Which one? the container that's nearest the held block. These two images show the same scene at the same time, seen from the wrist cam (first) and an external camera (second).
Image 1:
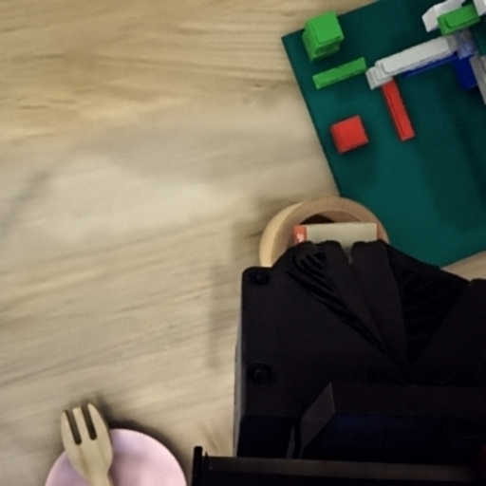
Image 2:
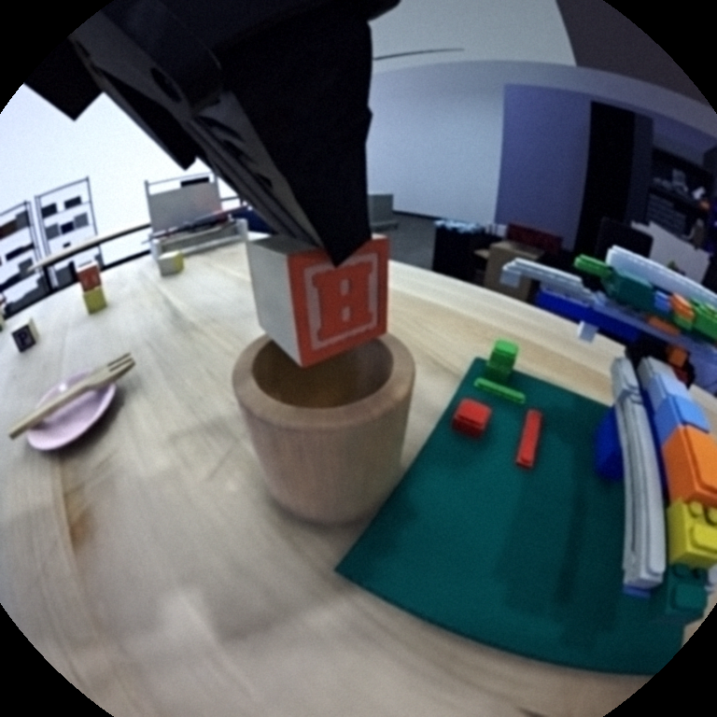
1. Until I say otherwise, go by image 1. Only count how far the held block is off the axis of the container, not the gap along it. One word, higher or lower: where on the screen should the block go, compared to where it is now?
lower
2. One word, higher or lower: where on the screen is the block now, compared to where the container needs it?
higher
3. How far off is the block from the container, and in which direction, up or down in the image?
1.7 mm up
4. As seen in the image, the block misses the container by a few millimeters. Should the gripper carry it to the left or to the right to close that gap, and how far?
To the right, 3.8 mm
